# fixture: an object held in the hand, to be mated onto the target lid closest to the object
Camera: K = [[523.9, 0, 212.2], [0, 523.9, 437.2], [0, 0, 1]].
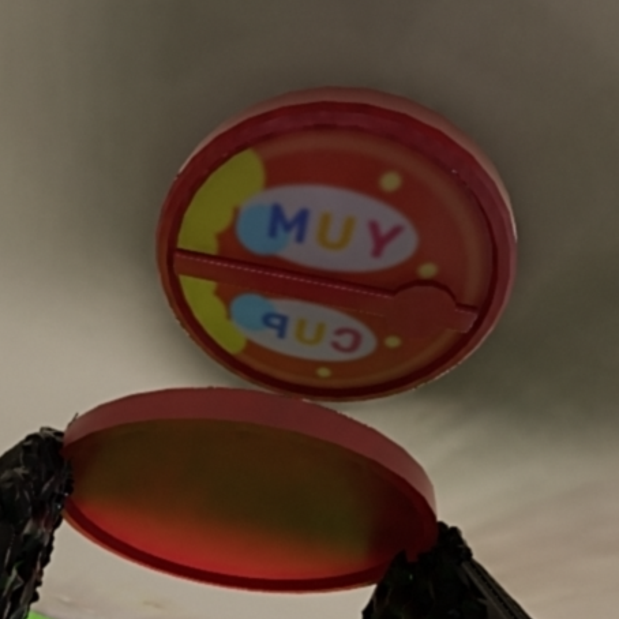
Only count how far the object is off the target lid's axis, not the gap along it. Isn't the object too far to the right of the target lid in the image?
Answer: No
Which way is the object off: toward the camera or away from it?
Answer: Away from the camera, 13.4 mm.
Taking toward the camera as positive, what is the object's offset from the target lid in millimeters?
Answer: -13.4 mm
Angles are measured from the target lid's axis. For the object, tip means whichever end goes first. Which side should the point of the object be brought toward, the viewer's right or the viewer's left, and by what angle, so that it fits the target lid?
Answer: The viewer's right, 6°
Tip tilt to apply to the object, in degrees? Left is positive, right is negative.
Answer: -6°
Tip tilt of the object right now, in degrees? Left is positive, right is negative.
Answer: +6°
